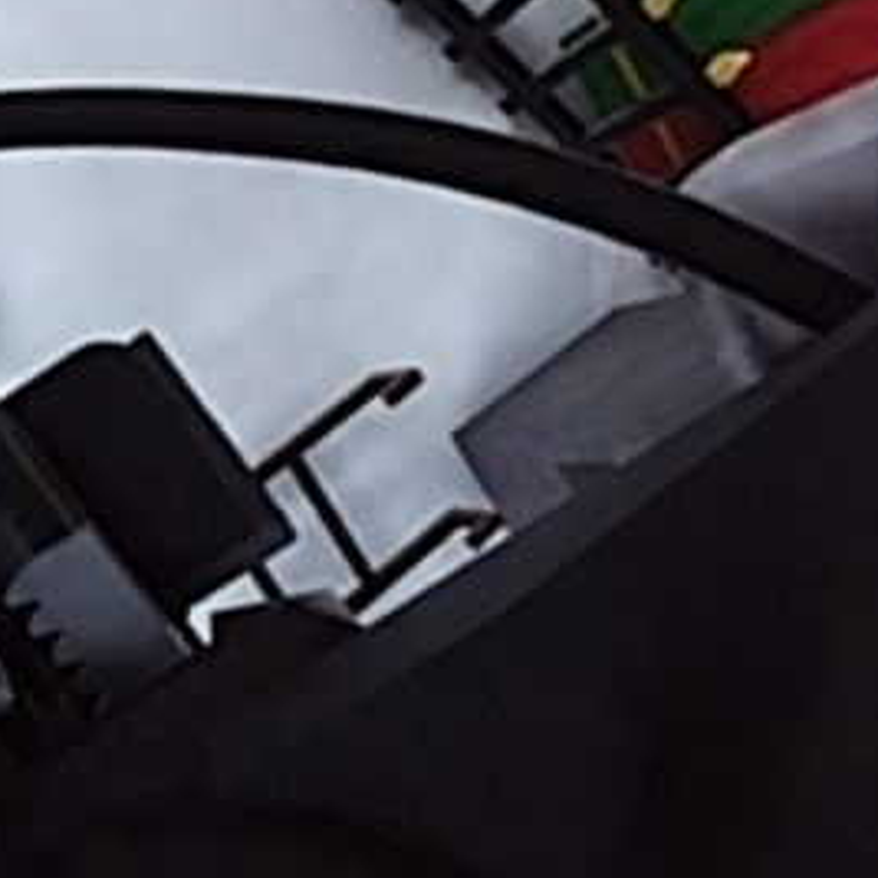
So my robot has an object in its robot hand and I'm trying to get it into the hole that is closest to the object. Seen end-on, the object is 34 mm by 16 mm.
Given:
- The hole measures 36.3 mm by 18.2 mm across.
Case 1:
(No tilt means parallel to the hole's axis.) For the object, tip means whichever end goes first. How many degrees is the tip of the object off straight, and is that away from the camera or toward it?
4.2°, away from the camera

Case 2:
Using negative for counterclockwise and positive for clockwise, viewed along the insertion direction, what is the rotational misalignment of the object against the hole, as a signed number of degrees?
+5.2°

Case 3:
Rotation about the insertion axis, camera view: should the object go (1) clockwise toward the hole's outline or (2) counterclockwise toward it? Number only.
2

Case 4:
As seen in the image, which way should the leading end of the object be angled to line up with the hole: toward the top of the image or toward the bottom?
bottom

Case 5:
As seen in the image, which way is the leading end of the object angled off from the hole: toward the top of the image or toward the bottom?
top

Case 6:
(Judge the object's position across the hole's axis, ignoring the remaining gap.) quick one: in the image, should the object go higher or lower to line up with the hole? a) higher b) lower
b

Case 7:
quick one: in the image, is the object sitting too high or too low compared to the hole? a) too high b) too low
a

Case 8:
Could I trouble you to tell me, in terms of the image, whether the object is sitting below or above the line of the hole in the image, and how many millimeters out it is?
Above, 35.3 mm

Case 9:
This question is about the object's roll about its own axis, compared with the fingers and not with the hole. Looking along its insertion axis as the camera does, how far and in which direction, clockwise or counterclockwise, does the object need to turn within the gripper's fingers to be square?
It needs to turn 5.1° counterclockwise in the fingers.

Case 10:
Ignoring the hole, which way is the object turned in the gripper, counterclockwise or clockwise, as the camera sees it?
It's turned clockwise in the gripper.

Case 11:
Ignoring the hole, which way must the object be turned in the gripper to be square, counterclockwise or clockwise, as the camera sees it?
It must be turned counterclockwise in the gripper.
